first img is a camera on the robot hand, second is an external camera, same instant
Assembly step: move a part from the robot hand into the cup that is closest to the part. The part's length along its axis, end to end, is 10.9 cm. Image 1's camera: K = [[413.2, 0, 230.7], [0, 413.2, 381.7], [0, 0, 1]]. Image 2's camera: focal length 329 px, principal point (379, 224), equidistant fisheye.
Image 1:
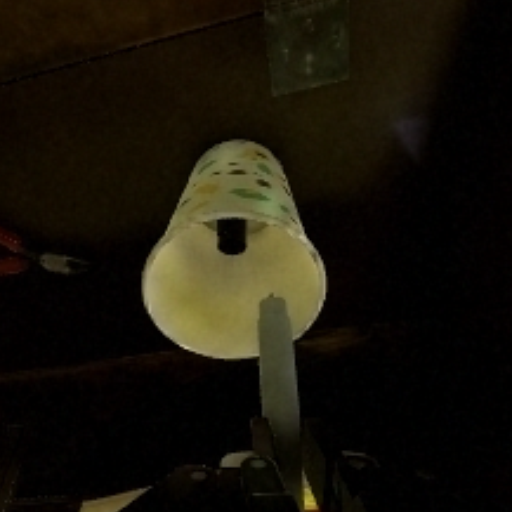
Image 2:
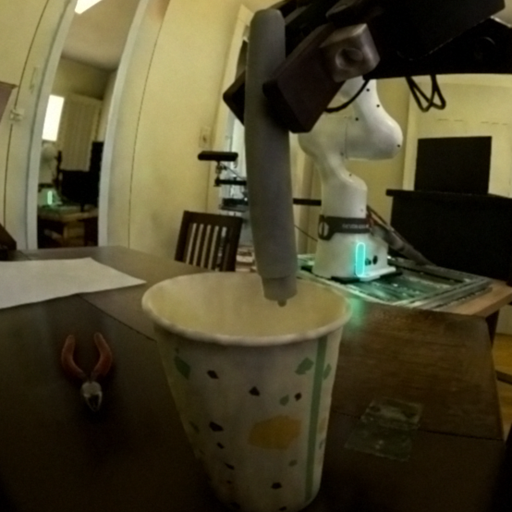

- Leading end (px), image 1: (271, 294)
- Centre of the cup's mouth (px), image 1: (234, 298)
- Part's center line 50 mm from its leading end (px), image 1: (278, 389)
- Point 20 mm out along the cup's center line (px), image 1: (233, 326)
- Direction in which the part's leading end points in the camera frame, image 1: [-0.02, -0.91, 0.41]
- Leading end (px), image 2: (282, 306)
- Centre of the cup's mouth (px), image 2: (247, 297)
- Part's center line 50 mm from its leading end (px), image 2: (268, 178)
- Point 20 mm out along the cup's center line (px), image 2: (247, 250)
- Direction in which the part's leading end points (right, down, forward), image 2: [0.00, 0.96, 0.29]
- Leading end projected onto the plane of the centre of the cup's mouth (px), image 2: (282, 306)
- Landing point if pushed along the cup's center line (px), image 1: (271, 293)
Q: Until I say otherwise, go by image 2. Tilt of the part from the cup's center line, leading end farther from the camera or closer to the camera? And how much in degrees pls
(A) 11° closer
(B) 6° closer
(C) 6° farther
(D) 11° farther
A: D
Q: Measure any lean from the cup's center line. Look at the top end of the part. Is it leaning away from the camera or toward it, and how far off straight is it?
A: Toward the camera, 11 degrees
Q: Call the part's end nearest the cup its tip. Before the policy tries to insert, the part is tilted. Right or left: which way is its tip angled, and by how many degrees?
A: Right, 9 degrees
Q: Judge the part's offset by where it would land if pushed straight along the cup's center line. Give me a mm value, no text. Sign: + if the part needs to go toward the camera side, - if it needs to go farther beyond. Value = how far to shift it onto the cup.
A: -11.1
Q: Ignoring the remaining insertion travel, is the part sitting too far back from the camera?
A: No.
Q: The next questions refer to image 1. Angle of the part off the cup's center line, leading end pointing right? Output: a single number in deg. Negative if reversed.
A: -1
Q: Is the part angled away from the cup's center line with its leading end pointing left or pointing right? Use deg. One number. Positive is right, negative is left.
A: -1
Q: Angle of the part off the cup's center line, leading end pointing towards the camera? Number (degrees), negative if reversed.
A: 14
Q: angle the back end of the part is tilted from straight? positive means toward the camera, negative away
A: -14°
